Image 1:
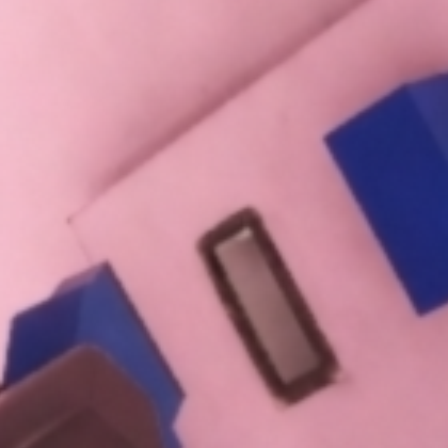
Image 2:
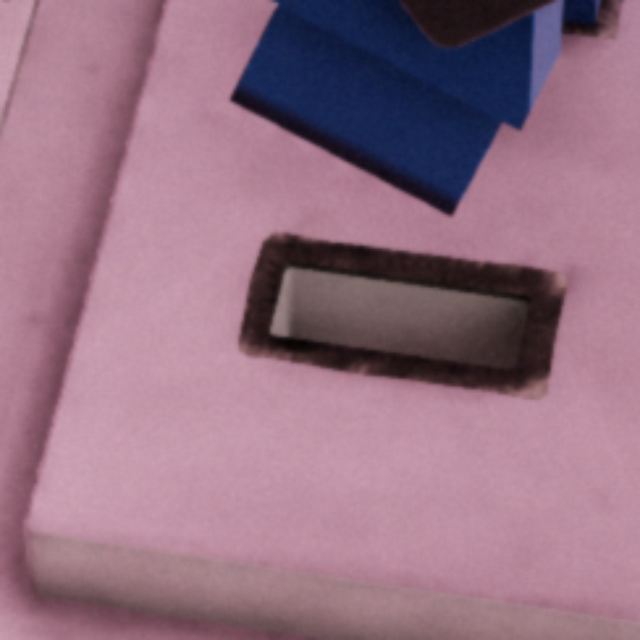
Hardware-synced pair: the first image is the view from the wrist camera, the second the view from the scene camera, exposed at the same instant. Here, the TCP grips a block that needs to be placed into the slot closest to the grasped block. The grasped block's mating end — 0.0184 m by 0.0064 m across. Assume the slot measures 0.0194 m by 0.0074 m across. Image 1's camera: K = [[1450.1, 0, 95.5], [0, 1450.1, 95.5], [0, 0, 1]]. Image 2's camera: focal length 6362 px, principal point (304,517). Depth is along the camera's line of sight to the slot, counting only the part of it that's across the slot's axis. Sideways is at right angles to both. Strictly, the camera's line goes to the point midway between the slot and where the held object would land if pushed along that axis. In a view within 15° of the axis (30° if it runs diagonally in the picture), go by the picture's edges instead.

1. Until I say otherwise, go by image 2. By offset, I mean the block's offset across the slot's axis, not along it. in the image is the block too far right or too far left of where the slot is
too far left
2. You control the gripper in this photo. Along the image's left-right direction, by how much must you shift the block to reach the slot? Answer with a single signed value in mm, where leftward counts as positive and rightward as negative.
-3.3 mm
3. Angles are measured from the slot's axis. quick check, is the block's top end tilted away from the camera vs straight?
yes
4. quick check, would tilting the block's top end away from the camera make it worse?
yes
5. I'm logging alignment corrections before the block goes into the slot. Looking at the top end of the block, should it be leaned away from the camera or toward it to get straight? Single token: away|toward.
toward
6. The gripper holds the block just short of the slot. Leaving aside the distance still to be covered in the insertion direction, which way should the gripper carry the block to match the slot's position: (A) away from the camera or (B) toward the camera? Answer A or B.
A
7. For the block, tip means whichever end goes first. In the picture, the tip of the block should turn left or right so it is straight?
right
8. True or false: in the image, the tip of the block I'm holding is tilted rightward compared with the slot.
False
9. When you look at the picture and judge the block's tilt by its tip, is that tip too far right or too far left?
The tip is too far left.
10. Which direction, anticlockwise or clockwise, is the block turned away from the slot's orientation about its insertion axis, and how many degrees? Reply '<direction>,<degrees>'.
clockwise,9
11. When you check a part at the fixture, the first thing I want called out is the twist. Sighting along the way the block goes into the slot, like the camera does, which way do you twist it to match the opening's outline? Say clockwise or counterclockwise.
counterclockwise
